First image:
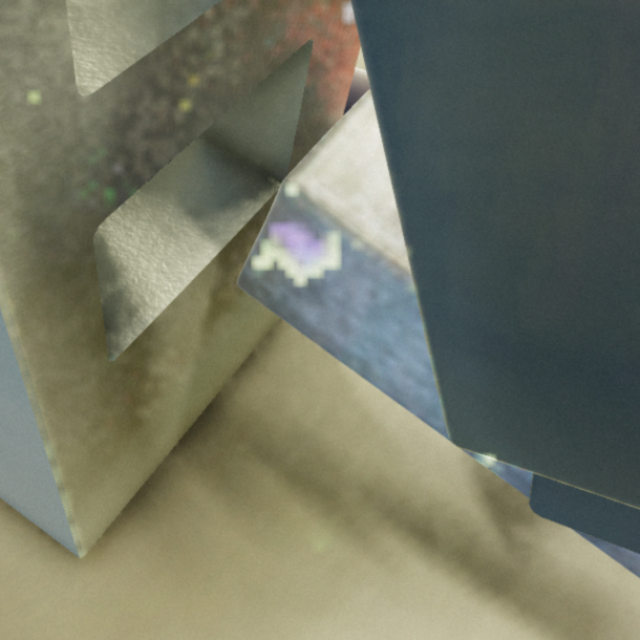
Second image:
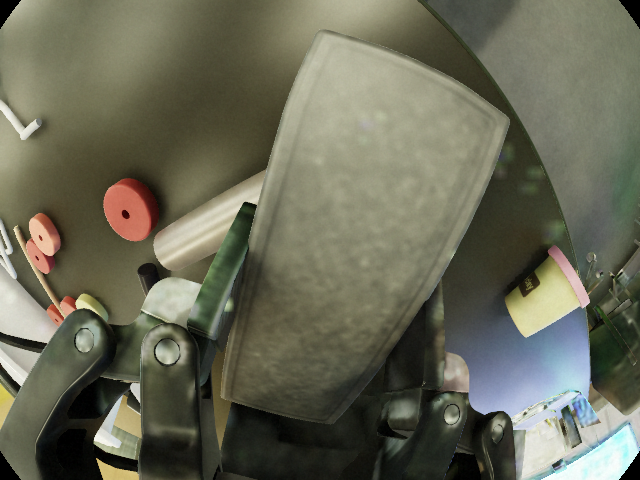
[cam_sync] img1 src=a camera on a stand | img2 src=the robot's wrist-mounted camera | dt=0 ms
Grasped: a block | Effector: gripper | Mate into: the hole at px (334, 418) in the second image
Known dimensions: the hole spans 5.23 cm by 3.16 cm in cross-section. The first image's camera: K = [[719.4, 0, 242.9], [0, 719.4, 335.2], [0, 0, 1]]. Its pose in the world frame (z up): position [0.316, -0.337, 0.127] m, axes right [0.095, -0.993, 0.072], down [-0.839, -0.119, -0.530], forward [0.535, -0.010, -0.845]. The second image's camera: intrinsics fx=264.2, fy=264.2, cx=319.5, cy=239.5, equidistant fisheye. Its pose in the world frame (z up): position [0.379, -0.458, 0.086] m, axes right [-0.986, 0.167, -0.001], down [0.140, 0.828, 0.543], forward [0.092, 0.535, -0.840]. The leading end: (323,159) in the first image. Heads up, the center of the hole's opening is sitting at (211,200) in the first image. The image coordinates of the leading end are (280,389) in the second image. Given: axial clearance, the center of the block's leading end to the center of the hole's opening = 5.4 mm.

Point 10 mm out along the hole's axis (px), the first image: (265,231)
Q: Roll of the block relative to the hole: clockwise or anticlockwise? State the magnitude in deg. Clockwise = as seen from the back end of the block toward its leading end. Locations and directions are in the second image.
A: Clockwise, 2°
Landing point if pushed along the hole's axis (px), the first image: (298,146)
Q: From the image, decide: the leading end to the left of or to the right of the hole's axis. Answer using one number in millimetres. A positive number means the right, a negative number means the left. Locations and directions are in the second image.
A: -28
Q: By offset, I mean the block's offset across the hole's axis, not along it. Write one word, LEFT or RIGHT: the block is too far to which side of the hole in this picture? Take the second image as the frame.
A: LEFT
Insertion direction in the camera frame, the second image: [-0.33, 0.79, 0.51]
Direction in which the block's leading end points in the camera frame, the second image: [-0.33, 0.87, 0.37]
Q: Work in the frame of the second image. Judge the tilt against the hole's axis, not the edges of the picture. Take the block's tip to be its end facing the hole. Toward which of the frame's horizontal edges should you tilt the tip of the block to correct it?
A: Toward the top edge
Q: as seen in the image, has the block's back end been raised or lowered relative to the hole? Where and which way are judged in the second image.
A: it's been raised.
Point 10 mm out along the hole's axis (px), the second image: (343,412)
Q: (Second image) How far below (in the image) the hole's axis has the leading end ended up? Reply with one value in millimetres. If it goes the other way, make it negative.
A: -10
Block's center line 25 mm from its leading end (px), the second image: (295,356)
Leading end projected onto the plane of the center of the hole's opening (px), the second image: (278,393)
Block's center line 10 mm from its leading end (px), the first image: (368,190)
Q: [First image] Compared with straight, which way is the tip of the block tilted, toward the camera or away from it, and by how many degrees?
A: Toward the camera, 7°
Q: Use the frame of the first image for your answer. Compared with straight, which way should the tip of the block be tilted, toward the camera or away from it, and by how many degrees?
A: Away from the camera, 7°
